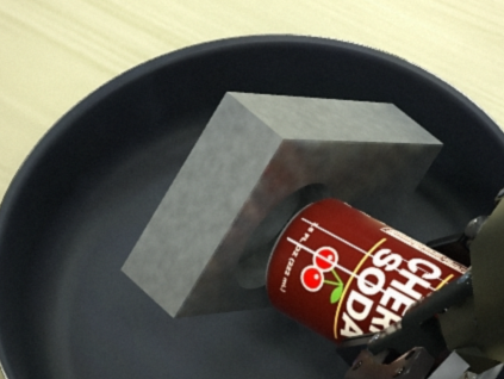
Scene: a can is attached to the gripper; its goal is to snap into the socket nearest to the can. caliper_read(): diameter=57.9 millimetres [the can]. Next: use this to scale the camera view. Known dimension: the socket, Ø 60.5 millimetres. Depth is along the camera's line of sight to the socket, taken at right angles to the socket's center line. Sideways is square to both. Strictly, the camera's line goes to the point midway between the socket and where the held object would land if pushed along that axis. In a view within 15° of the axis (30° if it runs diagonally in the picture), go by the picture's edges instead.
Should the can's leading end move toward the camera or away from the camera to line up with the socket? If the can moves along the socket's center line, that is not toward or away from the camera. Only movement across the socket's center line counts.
Toward
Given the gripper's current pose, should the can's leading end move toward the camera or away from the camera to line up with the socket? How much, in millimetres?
Toward, 3 mm
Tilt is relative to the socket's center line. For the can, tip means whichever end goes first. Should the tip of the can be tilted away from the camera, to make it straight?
No
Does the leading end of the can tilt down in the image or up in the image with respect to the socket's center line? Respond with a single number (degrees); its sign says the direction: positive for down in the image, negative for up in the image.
10
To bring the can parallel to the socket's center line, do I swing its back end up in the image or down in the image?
Down
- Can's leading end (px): [299, 250]
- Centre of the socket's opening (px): [284, 236]
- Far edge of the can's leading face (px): [319, 266]
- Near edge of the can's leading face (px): [278, 233]
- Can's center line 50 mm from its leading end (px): [386, 299]
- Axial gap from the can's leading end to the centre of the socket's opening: 9 mm
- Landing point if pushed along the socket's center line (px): [285, 238]
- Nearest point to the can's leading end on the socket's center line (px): [298, 248]
